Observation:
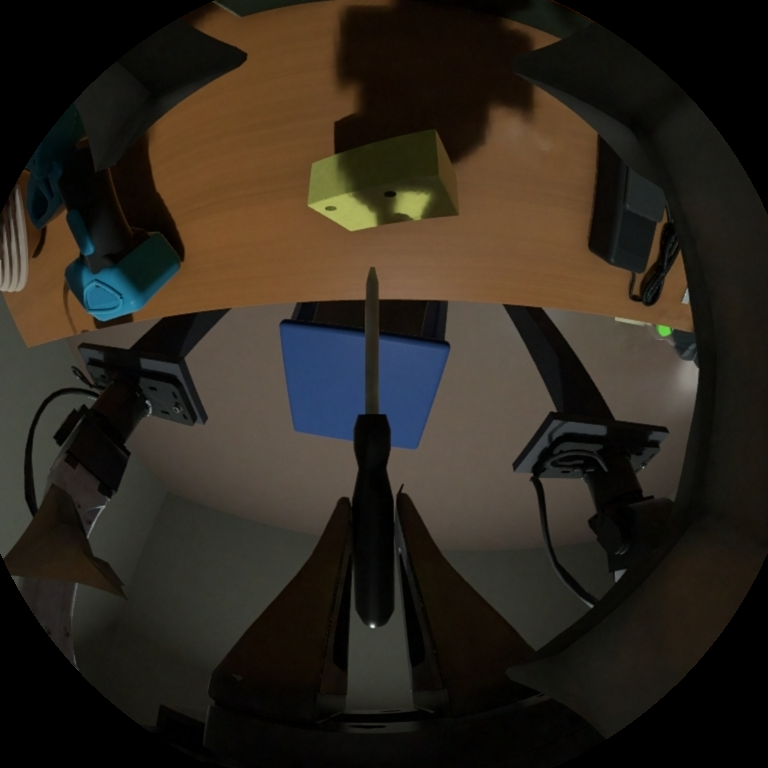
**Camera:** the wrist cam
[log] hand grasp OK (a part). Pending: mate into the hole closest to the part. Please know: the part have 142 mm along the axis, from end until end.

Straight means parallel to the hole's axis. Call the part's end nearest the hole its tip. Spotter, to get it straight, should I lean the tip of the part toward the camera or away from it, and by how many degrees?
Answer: Toward the camera, 14°

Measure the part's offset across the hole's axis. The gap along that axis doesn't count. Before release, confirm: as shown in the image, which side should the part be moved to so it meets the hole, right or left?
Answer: Right

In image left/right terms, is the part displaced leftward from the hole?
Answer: Yes

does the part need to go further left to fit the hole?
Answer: no
